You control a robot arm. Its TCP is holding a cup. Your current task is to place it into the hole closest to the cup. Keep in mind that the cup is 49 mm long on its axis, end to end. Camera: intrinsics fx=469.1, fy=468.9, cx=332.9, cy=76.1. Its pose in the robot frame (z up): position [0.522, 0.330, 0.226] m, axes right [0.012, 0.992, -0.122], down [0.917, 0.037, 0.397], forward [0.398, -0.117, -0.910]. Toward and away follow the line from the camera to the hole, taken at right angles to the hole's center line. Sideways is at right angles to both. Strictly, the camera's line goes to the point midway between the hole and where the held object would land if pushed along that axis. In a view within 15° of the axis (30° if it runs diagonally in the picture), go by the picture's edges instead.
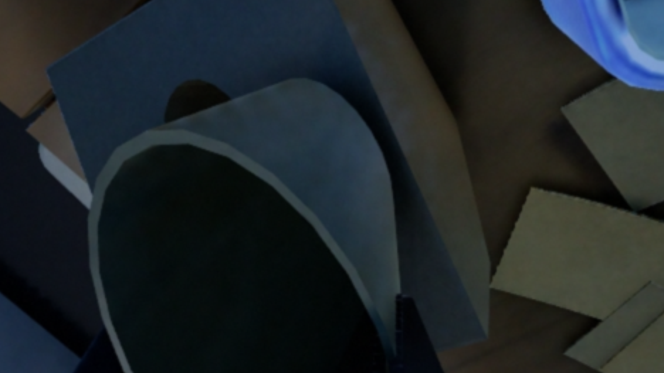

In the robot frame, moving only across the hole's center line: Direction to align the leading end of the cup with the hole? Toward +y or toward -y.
-y
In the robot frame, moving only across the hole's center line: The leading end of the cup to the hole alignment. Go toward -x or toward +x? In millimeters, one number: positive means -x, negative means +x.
-7.2
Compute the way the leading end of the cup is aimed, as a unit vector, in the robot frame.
[0.23, 0.03, -0.97]
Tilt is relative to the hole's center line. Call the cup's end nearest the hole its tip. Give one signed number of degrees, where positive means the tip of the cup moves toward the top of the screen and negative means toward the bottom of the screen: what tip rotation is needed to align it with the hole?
-12
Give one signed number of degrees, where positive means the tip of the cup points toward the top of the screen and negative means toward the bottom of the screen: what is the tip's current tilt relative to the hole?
12
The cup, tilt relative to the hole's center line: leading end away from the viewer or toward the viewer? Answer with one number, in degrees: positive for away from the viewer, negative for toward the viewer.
6
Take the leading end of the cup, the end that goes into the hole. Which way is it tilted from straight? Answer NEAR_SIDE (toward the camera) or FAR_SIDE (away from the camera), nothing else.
FAR_SIDE
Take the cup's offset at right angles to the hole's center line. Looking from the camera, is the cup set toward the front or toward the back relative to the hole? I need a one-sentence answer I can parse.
It is set toward the front.
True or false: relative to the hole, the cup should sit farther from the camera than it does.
True
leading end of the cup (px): (328, 163)
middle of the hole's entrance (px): (215, 166)
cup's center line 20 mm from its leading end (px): (307, 211)
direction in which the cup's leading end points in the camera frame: [0.15, -0.18, 0.97]
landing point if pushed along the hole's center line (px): (339, 157)
